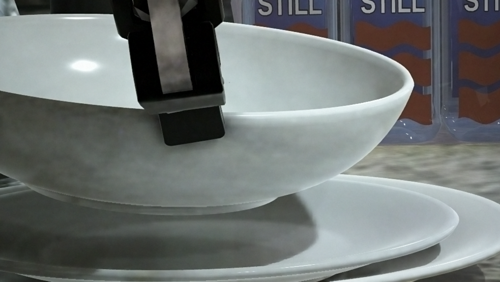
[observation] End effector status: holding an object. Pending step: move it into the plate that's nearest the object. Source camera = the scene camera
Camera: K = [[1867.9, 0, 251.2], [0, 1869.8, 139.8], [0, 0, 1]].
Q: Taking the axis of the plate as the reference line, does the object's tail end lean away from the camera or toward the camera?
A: toward
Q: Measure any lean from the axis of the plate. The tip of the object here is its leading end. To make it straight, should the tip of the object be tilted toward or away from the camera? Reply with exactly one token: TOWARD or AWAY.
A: TOWARD
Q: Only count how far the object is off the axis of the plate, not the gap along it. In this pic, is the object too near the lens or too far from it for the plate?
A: Too far
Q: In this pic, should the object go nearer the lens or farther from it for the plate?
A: Nearer
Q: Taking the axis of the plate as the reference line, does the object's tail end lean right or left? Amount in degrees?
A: 5.0° right
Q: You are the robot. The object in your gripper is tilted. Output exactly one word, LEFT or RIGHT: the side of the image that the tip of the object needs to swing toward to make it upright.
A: RIGHT
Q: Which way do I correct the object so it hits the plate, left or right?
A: right
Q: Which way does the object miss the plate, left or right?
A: left
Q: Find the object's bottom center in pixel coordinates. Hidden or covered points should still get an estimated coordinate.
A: (151, 179)
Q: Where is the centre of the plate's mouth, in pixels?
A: (192, 216)
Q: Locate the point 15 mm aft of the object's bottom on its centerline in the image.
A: (153, 144)
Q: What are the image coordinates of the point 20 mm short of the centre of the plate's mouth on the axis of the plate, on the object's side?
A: (191, 167)
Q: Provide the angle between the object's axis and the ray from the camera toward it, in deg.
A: 75.8
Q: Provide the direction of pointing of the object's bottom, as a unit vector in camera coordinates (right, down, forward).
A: [-0.07, 0.97, 0.22]
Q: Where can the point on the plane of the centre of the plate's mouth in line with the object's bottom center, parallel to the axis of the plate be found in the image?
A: (152, 210)
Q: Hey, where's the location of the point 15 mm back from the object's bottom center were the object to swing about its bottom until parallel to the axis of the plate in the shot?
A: (150, 143)
